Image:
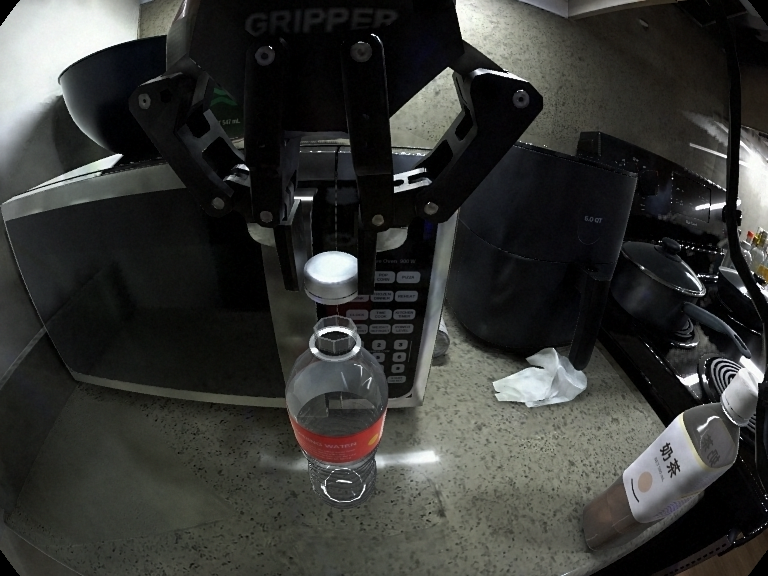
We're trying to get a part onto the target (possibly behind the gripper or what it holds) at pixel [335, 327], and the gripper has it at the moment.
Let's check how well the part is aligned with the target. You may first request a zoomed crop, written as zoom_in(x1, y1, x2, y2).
zoom_in(270, 240, 390, 360)
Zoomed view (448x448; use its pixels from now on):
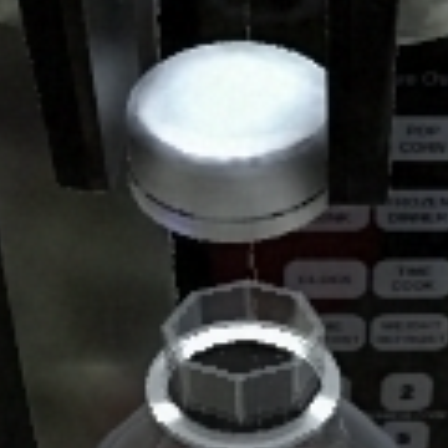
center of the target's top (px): [242, 327]
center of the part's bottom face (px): [236, 171]
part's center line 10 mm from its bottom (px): [232, 108]
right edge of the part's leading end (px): [345, 166]
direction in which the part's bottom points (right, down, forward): [-0.05, 0.77, 0.63]
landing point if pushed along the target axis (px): [241, 328]
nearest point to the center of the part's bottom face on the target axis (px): [237, 170]
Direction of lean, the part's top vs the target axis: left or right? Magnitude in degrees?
1° left
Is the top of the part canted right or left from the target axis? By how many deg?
1° left
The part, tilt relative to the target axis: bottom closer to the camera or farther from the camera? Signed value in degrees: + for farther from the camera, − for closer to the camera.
8
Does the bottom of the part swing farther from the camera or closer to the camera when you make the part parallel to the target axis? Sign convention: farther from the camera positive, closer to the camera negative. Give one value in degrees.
-8
